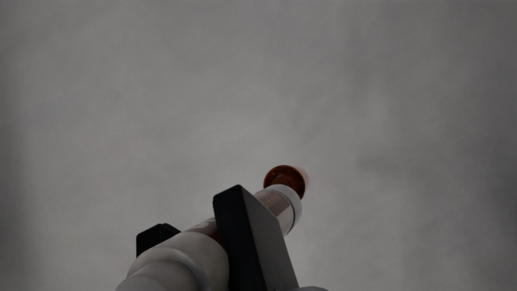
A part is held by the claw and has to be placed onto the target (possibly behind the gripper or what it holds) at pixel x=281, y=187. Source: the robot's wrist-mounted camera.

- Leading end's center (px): [279, 207]
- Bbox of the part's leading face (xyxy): [256, 184, 302, 230]
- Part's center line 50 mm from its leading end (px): [240, 237]
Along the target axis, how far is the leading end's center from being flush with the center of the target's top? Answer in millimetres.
Can't tell exactly from nearly end-on: roughly 3 to 21 mm. A look from the side would settle it.
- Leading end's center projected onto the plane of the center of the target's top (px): [284, 203]
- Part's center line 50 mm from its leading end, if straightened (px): [238, 235]
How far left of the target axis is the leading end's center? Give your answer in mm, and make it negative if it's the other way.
-1.5
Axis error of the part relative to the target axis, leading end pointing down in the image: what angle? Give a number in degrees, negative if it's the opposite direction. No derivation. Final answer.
-1
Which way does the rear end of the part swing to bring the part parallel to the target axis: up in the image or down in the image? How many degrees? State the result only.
Up, 1°
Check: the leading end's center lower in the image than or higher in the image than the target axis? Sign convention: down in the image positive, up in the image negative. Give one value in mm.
6.3
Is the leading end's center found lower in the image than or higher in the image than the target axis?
Lower
